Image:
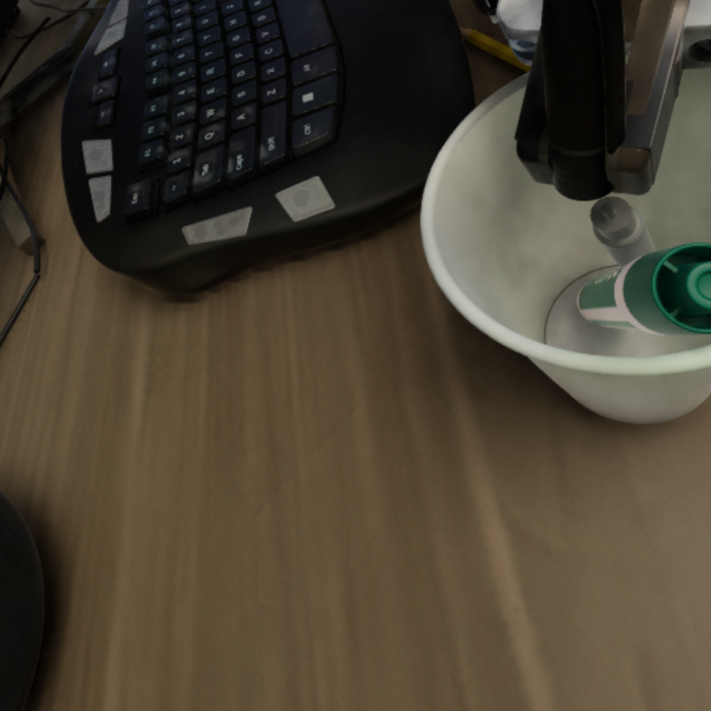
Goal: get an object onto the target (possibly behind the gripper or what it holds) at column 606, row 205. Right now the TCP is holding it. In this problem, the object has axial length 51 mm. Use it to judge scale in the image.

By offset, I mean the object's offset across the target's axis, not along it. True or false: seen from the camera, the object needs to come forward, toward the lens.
False

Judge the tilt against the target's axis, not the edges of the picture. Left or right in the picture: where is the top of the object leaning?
Right

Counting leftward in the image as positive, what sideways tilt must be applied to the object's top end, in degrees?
4°

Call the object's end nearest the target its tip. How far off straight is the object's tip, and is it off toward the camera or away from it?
6°, toward the camera

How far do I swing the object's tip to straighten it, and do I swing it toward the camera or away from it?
6°, away from the camera

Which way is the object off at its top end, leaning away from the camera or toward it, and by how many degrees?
Away from the camera, 6°

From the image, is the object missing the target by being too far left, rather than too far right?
Yes

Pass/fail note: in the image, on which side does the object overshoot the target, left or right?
Left

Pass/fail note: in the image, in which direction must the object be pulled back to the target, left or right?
Right
